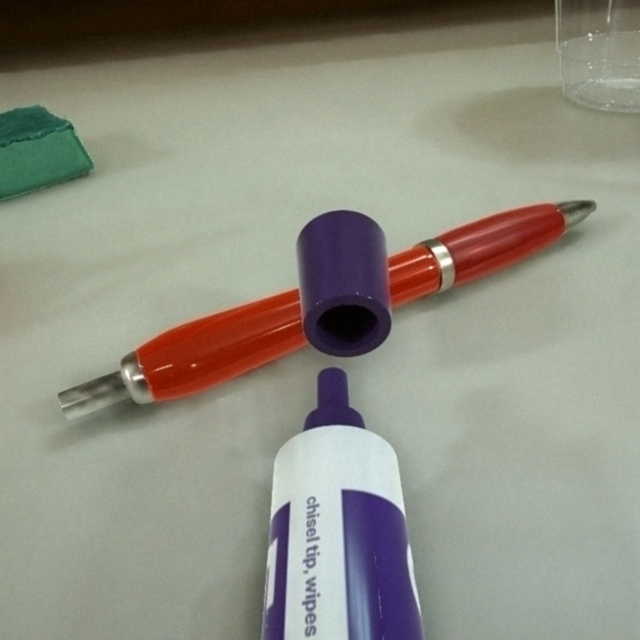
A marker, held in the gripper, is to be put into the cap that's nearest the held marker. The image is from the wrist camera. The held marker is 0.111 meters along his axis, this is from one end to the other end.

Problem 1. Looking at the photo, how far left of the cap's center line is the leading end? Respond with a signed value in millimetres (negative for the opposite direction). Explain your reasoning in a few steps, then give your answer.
Leading end at x=331, y=370, cap at x=347, y=328
Gap along the axis ≈ 7.8 mm
Pushed straight in, it lands at x=330, y=337
Its miss has a component of 17.4 px left
Scale that way ≈ 5.68 px/mm
Offset = 17.4 / 5.68 = 3.1 mm
Answer: 3.1
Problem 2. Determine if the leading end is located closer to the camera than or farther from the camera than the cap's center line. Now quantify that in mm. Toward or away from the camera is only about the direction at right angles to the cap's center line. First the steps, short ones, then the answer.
Leading end at x=331, y=370, cap at x=347, y=328
Gap along the axis ≈ 7.8 mm
Pushed straight in, it lands at x=330, y=337
Its miss has a component of 7.6 px farther from the camera
Scale that way ≈ 4.02 px/mm
Offset = 7.6 / 4.02 = 1.9 mm
Answer: 1.9 mm farther
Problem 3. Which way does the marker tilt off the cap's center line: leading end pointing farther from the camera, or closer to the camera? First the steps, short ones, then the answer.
Leading end at x=331, y=370
30 mm back along its center line: x=338, y=538
If it were straight, that would be at x=339, y=550
The difference has a component of 10.5 px closer to the camera
At about 3.51 px/mm, that's 10.5 / 3.51 = 3.0 mm
Its rear end leans asin(3.0 / 30) = 6° that way, so its leading end points farther from the camera
Answer: Farther
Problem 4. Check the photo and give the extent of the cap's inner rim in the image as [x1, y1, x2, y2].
[315, 304, 379, 350]
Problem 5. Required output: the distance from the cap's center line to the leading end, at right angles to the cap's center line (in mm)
3.6
